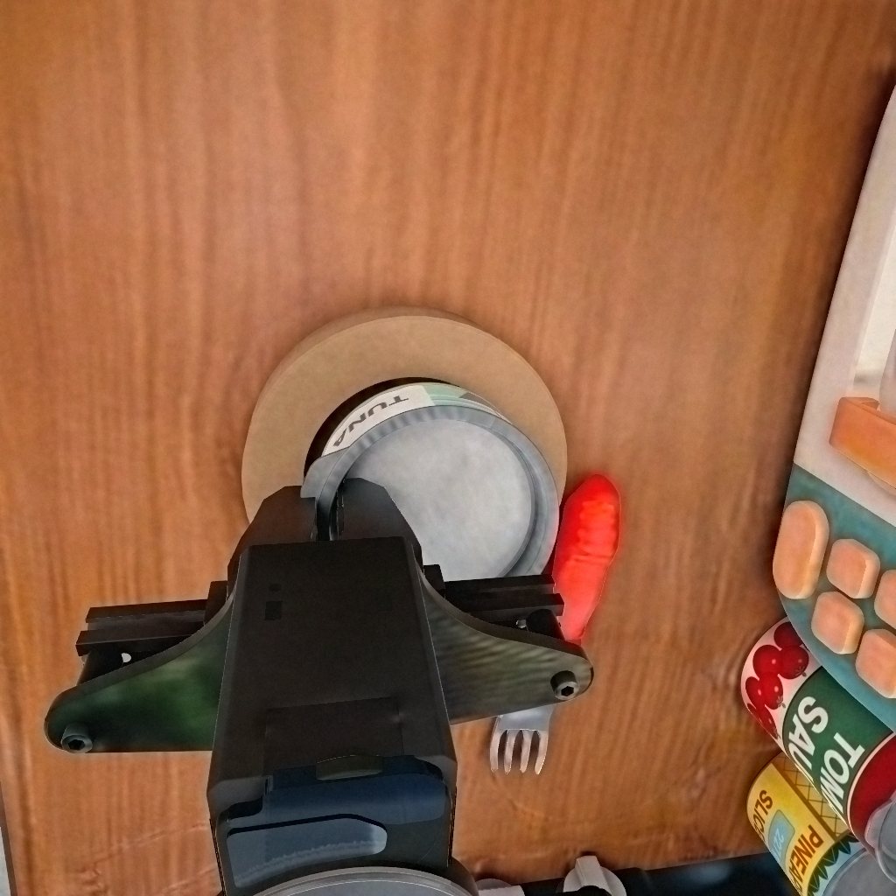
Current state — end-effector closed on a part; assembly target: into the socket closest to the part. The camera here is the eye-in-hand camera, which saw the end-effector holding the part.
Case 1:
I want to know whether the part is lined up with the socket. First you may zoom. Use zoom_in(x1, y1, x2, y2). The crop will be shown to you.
zoom_in(190, 230, 580, 620)
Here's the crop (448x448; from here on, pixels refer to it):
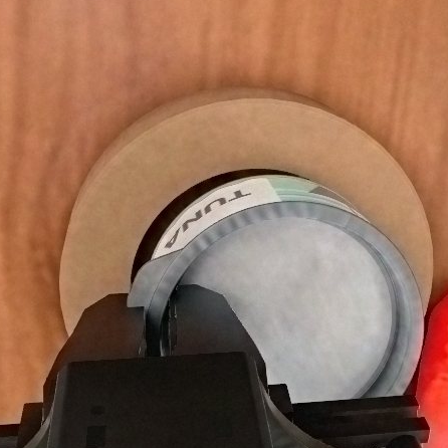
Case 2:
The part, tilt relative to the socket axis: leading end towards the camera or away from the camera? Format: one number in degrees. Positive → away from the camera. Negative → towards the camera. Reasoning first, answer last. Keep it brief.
Leading end at x=267, y=292
30 mm back along its center line: x=287, y=335
If it were straight, that would be at x=286, y=341
The difference has a component of 4.8 px towards the camera
At about 3.75 px/mm, that's 4.8 / 3.75 = 1.3 mm
Its rear end leans asin(1.3 / 30) = 2° that way, so its leading end points away from the camera
Answer: 2
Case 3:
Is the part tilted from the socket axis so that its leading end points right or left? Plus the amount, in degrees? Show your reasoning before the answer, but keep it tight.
Leading end at x=267, y=292
30 mm back along its center line: x=287, y=335
If it were straight, that would be at x=286, y=341
The difference has a component of 2.9 px right
At about 4.24 px/mm, that's 2.9 / 4.24 = 0.7 mm
Its rear end leans asin(0.7 / 30) = 1° that way, so its leading end points left
Answer: left, 1°
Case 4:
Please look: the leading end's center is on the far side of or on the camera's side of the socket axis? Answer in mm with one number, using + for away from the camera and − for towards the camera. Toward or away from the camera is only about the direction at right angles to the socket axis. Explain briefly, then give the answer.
Leading end at x=267, y=292, socket at x=254, y=287
Gap along the axis ≈ 9.9 mm
Pushed straight in, it lands at x=262, y=278
Its miss has a component of 5.7 px towards the camera
Scale that way ≈ 3.24 px/mm
Offset = 5.7 / 3.24 = 1.8 mm
Answer: -1.8
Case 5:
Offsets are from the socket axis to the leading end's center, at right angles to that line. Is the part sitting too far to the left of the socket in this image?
No
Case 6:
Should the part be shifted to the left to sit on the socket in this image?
Yes
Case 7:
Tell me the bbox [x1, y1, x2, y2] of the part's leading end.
[145, 174, 383, 400]
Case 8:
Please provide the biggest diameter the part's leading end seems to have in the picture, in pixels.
242 px
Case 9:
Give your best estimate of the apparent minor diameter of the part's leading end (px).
222 px
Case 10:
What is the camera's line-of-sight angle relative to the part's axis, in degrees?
22°
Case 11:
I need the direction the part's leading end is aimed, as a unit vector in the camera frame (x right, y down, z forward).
[-0.19, -0.30, 0.94]
